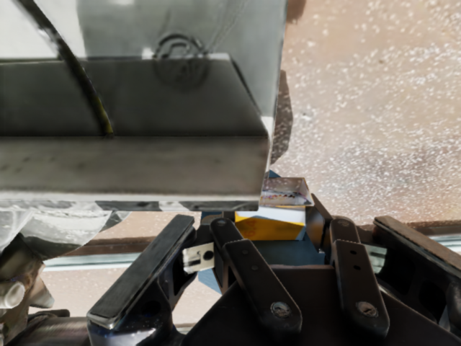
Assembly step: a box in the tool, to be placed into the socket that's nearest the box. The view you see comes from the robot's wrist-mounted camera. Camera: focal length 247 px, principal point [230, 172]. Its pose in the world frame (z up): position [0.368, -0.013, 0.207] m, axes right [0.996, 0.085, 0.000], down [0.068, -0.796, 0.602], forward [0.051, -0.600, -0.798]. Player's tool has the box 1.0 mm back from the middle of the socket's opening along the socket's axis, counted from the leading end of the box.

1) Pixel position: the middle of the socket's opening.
[263, 223]

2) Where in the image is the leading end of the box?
[264, 224]

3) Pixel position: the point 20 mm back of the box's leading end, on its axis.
[267, 206]

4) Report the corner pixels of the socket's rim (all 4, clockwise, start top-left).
[226, 207], [296, 208], [305, 241], [226, 239]

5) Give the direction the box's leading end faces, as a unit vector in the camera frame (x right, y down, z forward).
[-0.04, 0.76, 0.65]

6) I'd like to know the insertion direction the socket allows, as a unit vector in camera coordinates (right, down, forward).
[-0.03, 0.80, 0.60]

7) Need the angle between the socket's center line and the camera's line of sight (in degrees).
42

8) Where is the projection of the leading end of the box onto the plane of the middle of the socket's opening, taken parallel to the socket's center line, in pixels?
[263, 225]

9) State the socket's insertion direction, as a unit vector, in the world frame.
[0.05, -1.00, 0.00]

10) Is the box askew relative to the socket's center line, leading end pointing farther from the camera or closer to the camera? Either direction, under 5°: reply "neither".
neither

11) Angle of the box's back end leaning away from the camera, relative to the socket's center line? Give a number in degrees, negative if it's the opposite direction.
-3

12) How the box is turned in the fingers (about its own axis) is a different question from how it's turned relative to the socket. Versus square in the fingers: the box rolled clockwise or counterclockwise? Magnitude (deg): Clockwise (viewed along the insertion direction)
2° counterclockwise

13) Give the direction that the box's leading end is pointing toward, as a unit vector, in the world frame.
[0.05, -1.00, -0.06]

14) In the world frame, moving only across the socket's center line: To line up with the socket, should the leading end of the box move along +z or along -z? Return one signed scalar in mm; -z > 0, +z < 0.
3

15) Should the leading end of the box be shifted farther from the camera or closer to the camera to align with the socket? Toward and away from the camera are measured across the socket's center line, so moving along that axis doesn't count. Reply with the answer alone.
Farther

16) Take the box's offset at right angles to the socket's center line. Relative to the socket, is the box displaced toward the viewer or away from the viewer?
Toward the viewer

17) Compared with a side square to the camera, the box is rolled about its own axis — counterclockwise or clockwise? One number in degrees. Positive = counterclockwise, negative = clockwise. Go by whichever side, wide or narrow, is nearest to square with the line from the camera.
17

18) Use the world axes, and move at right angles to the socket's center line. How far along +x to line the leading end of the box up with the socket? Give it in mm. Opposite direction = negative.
0

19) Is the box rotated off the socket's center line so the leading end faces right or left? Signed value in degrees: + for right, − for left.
-1

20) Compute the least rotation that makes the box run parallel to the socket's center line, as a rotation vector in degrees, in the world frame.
[-3, 0, 0]
